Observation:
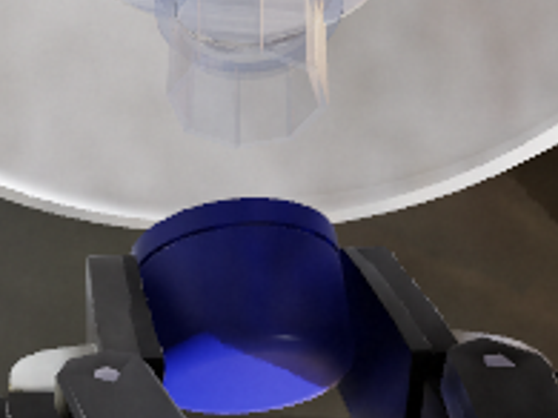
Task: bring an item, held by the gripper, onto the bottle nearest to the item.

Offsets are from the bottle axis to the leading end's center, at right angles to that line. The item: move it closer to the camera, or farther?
Closer

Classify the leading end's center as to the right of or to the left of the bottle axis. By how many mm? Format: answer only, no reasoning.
Left, 2.1 mm

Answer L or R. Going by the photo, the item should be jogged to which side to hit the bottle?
R

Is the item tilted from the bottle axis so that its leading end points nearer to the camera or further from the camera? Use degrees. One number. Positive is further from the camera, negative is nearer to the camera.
-4

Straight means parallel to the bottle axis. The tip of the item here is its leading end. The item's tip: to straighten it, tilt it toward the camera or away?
Away, by 4°.

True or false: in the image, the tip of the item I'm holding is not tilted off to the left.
False

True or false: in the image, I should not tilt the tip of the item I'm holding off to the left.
True

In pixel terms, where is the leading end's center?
(232, 251)

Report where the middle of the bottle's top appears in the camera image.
(247, 102)

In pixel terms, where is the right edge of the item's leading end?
(335, 240)

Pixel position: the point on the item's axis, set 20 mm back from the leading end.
(248, 370)

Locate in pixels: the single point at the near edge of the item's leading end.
(233, 198)

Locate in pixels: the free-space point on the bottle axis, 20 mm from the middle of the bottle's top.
(246, 203)

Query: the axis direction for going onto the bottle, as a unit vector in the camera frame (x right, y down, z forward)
[0.08, -0.86, 0.50]

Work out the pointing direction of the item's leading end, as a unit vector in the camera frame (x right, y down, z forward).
[-0.05, -0.89, 0.46]

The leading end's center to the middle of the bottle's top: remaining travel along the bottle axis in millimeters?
26.0 mm

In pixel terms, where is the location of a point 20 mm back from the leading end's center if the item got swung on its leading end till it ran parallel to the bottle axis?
(231, 367)

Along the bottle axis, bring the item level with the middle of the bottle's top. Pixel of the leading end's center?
(234, 118)

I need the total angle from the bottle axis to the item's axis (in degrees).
8 deg
